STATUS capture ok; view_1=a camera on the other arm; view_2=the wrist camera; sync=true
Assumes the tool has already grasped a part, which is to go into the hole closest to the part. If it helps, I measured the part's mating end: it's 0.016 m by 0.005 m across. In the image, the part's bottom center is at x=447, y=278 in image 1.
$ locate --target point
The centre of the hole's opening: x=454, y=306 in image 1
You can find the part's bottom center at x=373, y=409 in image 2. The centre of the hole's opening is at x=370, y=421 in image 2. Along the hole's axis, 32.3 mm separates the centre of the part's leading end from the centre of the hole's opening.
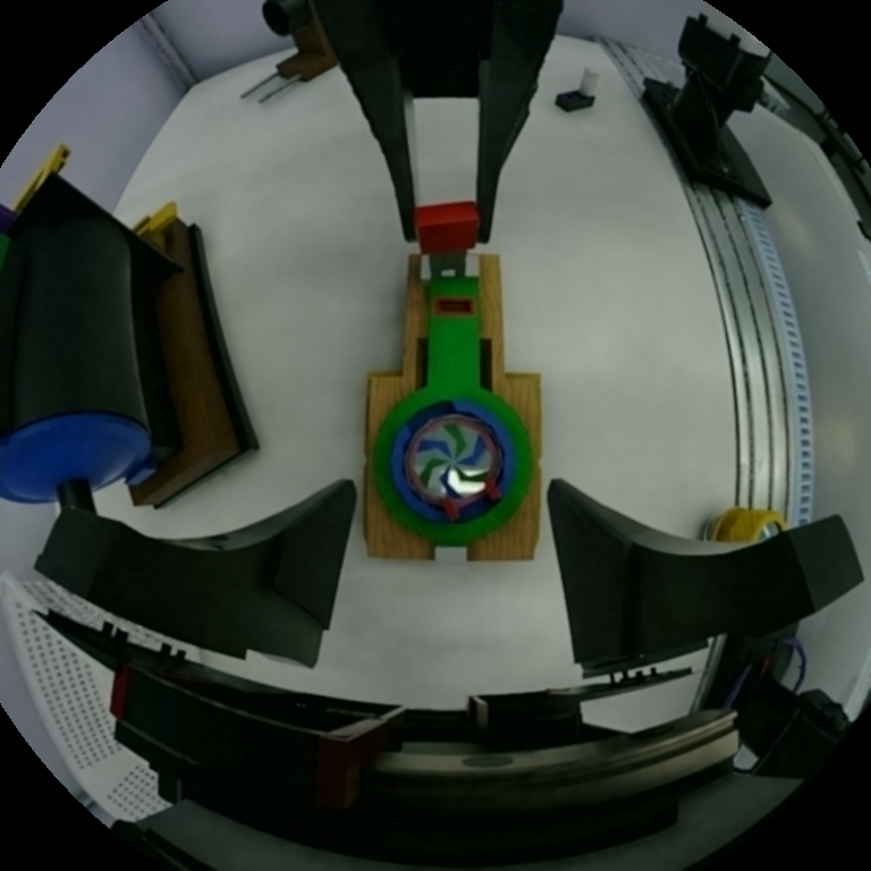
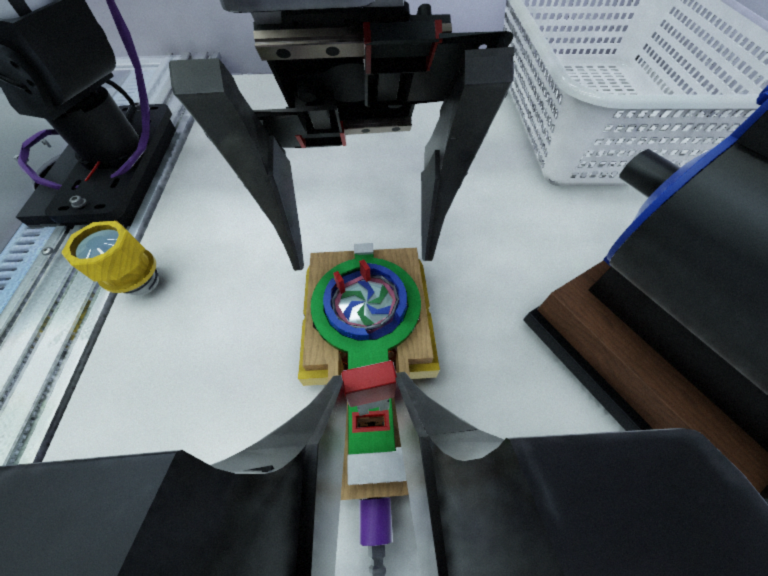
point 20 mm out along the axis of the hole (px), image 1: x=454, y=289
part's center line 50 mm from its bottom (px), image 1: x=445, y=215
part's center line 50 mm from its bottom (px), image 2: x=369, y=377
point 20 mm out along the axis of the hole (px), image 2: x=369, y=414
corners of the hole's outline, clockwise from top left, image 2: x=356, y=416, x=384, y=414, x=385, y=425, x=356, y=427
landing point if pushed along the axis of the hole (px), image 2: x=375, y=420
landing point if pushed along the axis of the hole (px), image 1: x=449, y=306

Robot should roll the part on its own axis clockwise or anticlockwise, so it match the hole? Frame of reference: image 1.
clockwise

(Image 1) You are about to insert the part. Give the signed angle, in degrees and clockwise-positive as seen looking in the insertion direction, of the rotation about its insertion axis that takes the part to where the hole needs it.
+9°

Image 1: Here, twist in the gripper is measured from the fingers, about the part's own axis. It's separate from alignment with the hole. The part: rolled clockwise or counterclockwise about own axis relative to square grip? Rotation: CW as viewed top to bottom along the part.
counterclockwise

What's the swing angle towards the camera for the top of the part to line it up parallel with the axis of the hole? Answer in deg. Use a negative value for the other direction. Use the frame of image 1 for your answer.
-3

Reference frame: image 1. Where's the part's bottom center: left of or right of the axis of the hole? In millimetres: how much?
left, 2.8 mm

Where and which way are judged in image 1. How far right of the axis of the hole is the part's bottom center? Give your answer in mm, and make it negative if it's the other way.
-2.8
